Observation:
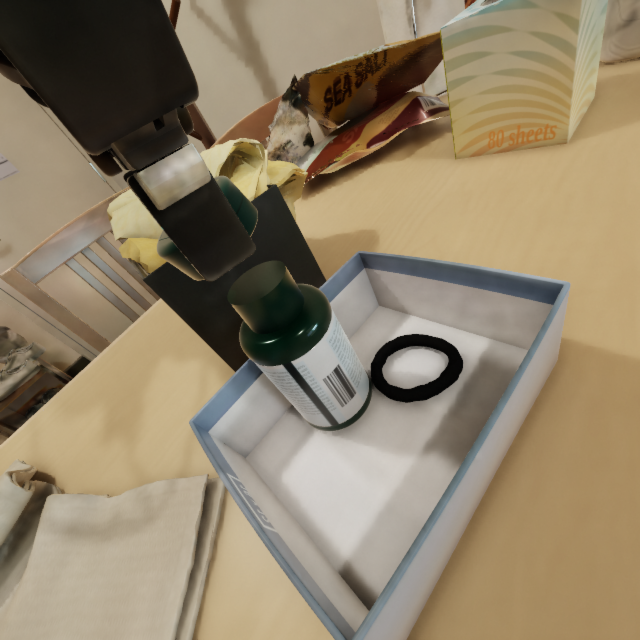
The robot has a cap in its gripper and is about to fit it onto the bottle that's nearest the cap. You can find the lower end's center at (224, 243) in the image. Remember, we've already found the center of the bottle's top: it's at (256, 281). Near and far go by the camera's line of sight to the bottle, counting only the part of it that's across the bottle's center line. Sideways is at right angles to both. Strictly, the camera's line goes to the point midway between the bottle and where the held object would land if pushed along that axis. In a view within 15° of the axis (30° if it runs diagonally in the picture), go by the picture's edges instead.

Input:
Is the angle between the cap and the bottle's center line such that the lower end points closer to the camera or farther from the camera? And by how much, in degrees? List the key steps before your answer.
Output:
Lower end at (224, 243)
10 mm back along its center line: (205, 226)
If it were straight, that would be at (209, 222)
The difference has a component of 0.2 px closer to the camera
At about 0.66 px/mm, that's 0.2 / 0.66 = 0.3 mm
Its tail end leans asin(0.3 / 10) = 2° that way, so its lower end points farther from the camera
Final answer: 2° farther
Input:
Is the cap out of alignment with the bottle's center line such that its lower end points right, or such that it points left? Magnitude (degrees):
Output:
14° right
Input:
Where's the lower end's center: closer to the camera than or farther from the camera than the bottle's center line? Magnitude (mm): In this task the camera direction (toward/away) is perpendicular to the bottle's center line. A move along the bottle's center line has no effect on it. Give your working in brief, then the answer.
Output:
Lower end at (224, 243), bottle at (256, 281)
Gap along the axis ≈ 22.4 mm
Pushed straight on, it lands at (252, 282)
Its miss has a component of 0.9 px farther from the camera
Scale that way ≈ 0.97 px/mm
Offset = 0.9 / 0.97 = 0.9 mm
Final answer: 0.9 mm farther
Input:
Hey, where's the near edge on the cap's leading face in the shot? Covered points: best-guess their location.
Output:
(235, 258)
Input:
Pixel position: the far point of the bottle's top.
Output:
(247, 270)
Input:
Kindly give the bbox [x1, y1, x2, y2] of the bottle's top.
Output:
[227, 260, 285, 305]
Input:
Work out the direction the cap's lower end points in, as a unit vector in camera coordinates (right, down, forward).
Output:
[0.57, 0.50, 0.65]
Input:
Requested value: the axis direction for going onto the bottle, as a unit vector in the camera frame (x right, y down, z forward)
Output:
[0.40, 0.67, 0.62]
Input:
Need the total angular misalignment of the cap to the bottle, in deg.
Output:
14
